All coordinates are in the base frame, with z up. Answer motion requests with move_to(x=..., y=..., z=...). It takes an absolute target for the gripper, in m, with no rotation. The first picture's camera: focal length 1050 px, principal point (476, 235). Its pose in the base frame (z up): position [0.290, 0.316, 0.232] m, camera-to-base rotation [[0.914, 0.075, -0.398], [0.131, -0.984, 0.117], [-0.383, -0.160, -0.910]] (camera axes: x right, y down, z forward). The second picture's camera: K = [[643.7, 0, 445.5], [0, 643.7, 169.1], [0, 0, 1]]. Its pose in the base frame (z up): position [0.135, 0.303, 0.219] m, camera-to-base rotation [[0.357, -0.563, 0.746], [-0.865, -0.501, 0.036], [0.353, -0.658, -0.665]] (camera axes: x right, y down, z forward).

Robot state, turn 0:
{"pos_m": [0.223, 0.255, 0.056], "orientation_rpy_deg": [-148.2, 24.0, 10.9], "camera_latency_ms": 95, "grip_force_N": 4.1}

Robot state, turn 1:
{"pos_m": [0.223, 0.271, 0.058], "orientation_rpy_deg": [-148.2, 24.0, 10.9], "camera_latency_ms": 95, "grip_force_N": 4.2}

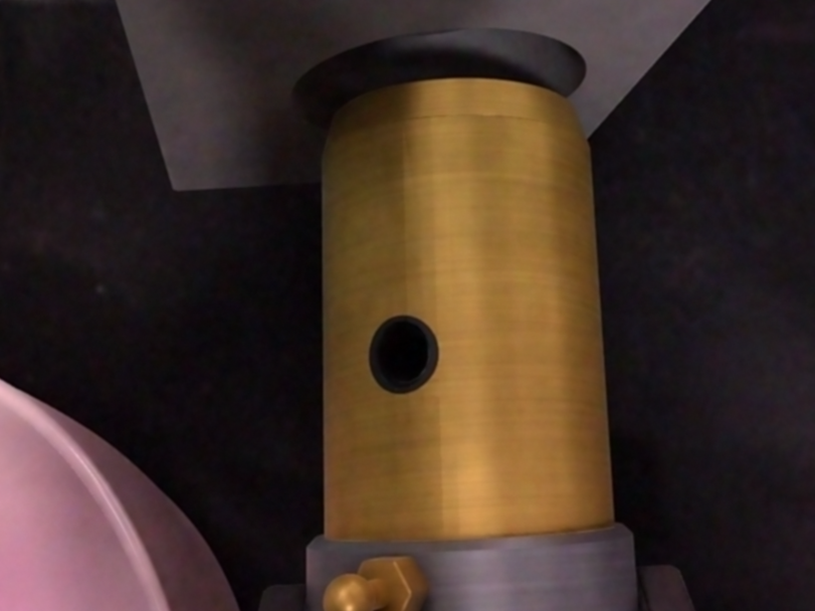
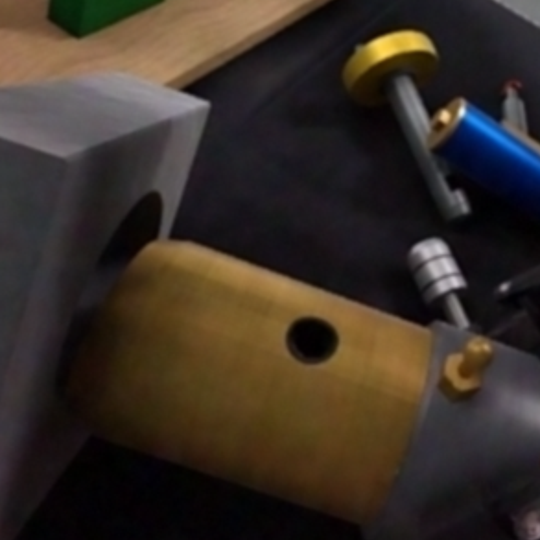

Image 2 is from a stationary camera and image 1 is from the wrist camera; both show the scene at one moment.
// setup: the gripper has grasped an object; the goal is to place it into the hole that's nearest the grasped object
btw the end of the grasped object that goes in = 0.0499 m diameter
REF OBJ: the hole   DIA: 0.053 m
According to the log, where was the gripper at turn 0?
[0.223, 0.255, 0.056]
